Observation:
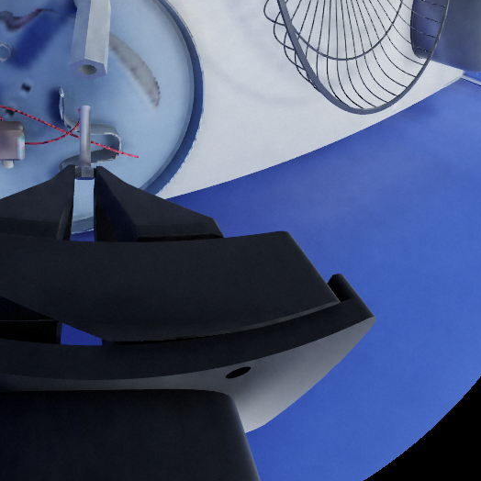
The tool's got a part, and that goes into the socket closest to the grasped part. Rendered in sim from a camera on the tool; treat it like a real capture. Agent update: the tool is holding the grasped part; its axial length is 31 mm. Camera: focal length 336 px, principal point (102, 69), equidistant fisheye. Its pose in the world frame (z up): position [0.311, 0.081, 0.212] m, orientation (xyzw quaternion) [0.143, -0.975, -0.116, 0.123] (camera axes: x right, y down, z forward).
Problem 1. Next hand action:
Tilt the part's rear end 5.1° left and 6.8° towards the camera, pivoting on its leading end. Then guide it straight in.
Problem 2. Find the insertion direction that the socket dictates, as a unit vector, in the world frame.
[0.00, -0.69, -0.72]
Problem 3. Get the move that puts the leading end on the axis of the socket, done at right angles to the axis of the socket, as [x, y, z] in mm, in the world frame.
[0.4, 0.0, 0.0]
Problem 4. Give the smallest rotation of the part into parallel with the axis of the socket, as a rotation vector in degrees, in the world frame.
[5, 5, -5]
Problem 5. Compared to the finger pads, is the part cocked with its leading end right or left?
Left
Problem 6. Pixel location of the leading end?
(85, 107)
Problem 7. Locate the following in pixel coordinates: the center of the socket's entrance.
(88, 69)
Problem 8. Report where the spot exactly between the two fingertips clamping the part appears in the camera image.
(84, 178)
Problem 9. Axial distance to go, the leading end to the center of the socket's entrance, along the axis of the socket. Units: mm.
19 mm
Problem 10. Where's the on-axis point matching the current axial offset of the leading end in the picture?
(84, 106)
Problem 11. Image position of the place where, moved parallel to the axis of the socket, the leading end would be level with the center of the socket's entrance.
(88, 70)
